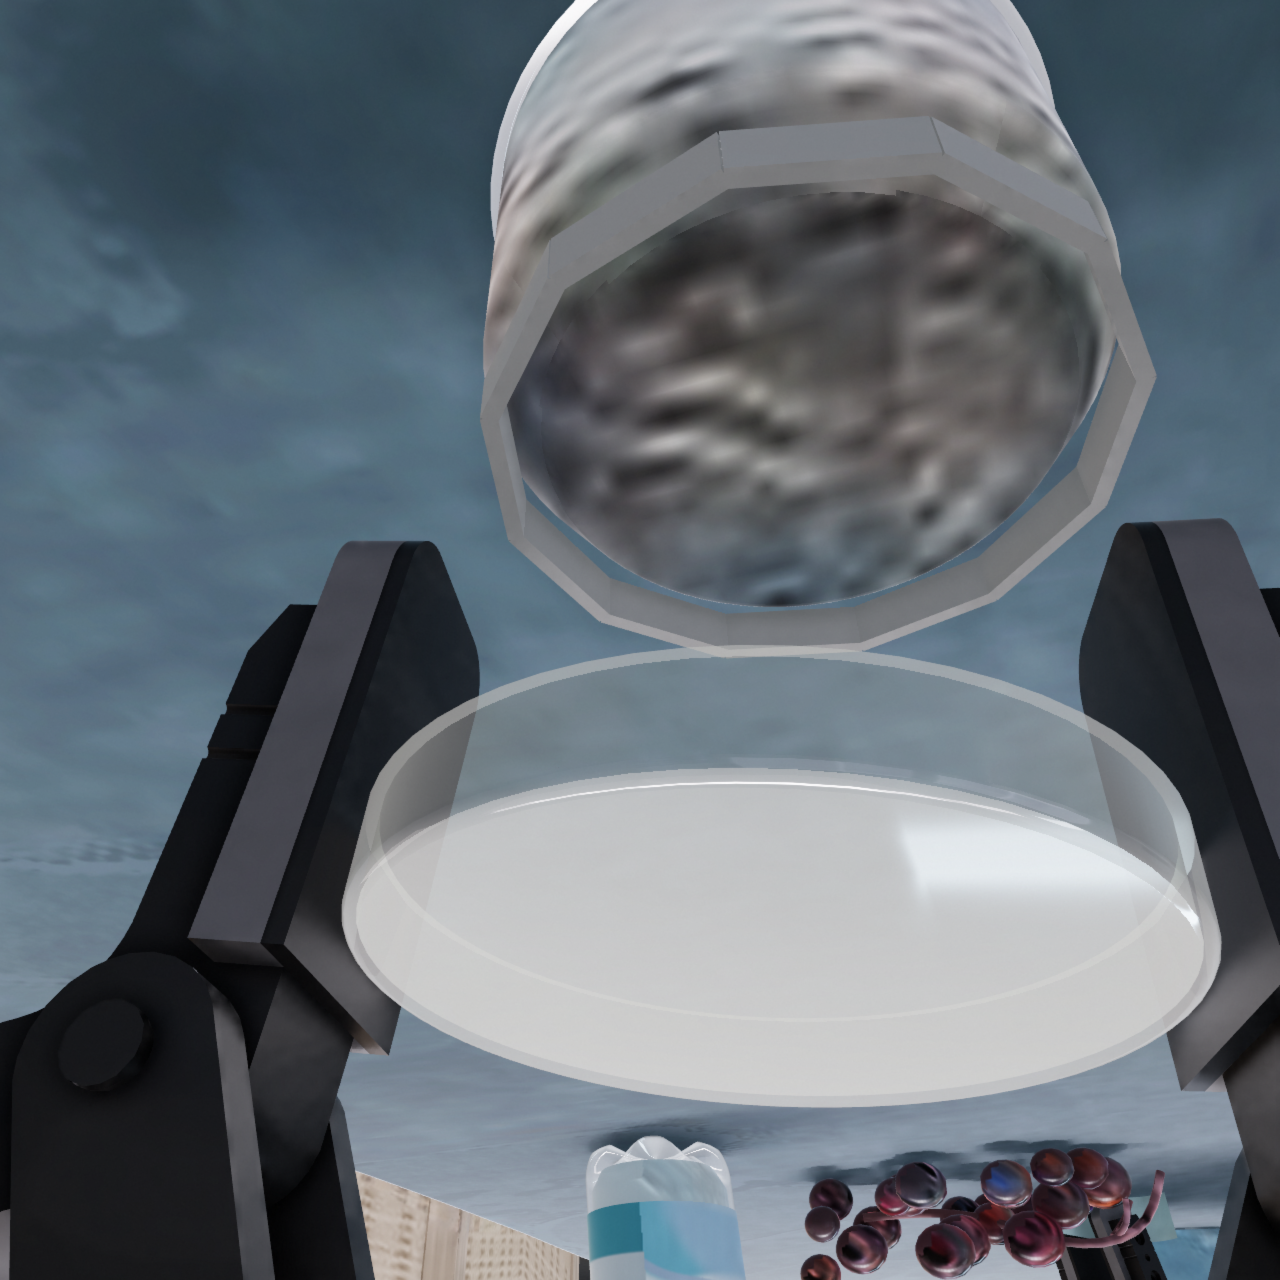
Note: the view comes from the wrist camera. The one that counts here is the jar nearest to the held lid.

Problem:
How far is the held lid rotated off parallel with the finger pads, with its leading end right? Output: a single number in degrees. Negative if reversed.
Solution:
0
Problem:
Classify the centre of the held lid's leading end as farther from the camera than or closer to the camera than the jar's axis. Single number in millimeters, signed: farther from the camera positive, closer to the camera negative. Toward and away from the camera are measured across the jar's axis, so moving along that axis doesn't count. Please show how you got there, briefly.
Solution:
Leading end at (761, 886), jar at (808, 464)
Gap along the axis ≈ 29.4 mm
Pushed straight on, it lands at (733, 586)
Its miss has a component of 110.9 px farther from the camera
Scale that way ≈ 8.03 px/mm
Offset = 110.9 / 8.03 = 13.8 mm
Answer: 13.8
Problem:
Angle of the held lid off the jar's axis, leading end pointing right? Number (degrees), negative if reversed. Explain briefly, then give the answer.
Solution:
Leading end at (761, 886)
10 mm back along its center line: (760, 1021)
If it were straight, that would be at (774, 1021)
The difference has a component of 13.7 px left
At about 14.6 px/mm, that's 13.7 / 14.6 = 0.9 mm
Its back end leans asin(0.9 / 10) = 5° that way, so its leading end points right
Answer: 5
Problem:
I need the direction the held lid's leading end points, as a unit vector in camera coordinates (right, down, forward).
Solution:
[0.08, -0.79, 0.61]
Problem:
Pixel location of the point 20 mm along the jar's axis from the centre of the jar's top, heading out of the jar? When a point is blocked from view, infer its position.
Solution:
(841, 664)
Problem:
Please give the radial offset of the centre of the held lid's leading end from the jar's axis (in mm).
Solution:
15.8 mm
